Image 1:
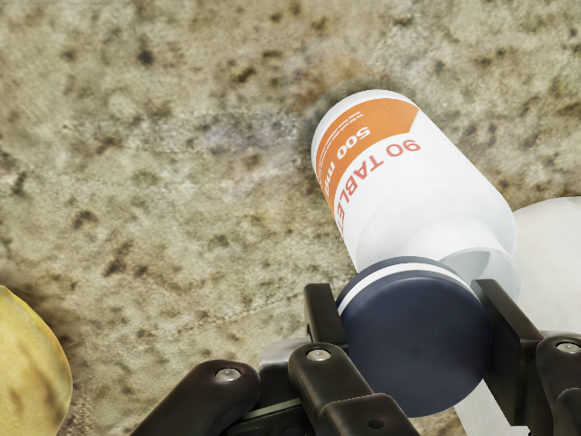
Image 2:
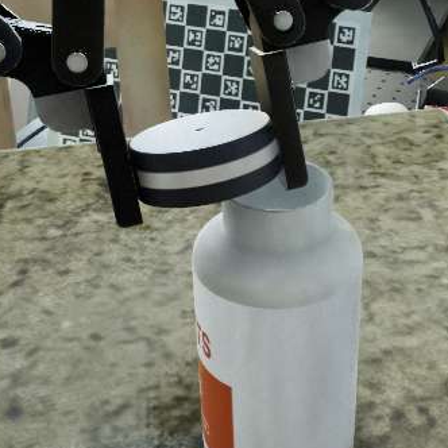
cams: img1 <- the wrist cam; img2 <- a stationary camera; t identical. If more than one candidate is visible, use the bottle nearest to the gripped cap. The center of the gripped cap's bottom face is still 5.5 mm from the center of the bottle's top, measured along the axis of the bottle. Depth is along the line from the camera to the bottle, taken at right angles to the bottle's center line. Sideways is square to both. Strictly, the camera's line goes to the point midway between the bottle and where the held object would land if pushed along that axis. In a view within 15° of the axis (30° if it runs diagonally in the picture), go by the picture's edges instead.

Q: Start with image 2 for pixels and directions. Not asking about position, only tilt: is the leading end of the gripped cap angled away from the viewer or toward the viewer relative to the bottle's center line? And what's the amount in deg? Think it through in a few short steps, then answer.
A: If it were straight, the gripped cap would be seen about 61° from end-on
It's seen about 72° from end-on
Its back end leans 72 - 61 = 11° away from the viewer, so its leading end points toward the viewer
Answer: Toward, 11°

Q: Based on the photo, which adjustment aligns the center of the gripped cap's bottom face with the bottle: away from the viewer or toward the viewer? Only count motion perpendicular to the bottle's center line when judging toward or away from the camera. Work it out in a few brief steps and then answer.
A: Image 2: leading end at (210, 180), bottle at (277, 183)
Image 1: leading end at (403, 324), bottle at (466, 295)
Let g be the gap along the axis, d the offset away from image 2's camera, and s the offset to the right in image 2
s ≈ -18.6 mm
In image 2 it looks 1.0 mm out along the axis: 0.87 g + 0.5 d + 0.02 s = 1.0
In image 1 it looks -1.8 mm out along the axis: 0.7 g - 0.52 d + 0.49 s = -1.8
Solving: g = 5.4 mm, d = -6.7 mm
Answer: Away

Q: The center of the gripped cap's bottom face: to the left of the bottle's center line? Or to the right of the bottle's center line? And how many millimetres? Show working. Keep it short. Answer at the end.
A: Leading end at (210, 180), bottle at (277, 183)
Gap along the axis ≈ 5.5 mm
Pushed straight on, it lands at (210, 197)
Its miss has a component of 66.9 px to the left
Scale that way ≈ 3.6 px/mm
Offset = 66.9 / 3.6 = 18.6 mm
Answer: Left, 18.6 mm

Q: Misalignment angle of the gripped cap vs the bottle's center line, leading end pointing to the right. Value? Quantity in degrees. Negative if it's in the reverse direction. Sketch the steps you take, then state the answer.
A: Leading end at (210, 180)
10 mm back along its center line: (202, 145)
If it were straight, that would be at (208, 147)
The difference has a component of 5.9 px to the left
At about 3.78 px/mm, that's 5.9 / 3.78 = 1.6 mm
Its back end leans asin(1.6 / 10) = 9° that way, so its leading end points to the right
Answer: +9
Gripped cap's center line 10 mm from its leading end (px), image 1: (411, 342)
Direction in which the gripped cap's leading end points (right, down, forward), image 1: [-0.03, -0.31, 0.95]
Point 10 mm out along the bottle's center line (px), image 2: (277, 152)
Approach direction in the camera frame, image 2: [-0.02, 0.89, 0.46]
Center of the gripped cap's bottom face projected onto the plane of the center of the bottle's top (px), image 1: (397, 311)
